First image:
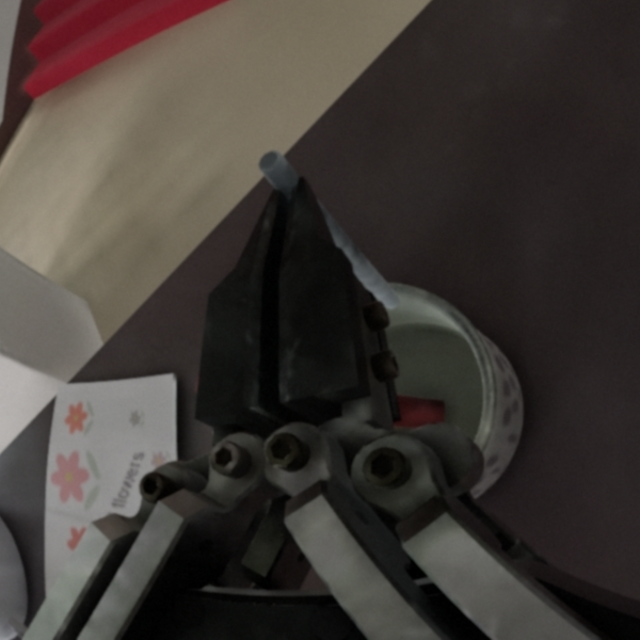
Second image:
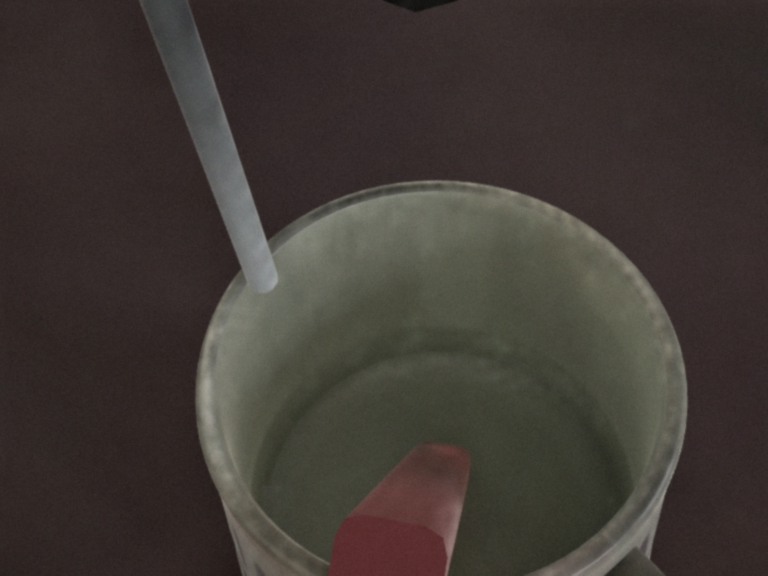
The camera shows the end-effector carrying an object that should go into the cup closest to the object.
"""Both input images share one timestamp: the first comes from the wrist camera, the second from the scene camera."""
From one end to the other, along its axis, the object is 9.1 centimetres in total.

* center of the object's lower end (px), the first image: [392, 301]
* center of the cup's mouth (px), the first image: [360, 399]
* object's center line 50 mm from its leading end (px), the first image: [339, 243]
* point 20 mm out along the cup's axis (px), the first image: [338, 392]
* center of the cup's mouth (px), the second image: [437, 360]
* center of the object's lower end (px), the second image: [263, 282]
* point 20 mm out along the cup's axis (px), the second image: [436, 304]
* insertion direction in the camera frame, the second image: [0.06, 0.57, 0.82]
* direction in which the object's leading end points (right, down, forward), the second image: [0.09, 0.56, 0.82]
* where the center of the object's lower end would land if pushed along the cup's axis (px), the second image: [267, 294]
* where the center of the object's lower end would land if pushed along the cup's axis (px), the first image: [396, 305]
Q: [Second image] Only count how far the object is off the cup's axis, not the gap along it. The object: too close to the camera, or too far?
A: Too far
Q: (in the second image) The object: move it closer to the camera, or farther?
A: Closer
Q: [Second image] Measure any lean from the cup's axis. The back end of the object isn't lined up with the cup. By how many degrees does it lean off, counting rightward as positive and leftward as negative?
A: -2°
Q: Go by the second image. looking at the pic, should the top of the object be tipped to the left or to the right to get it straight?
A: right
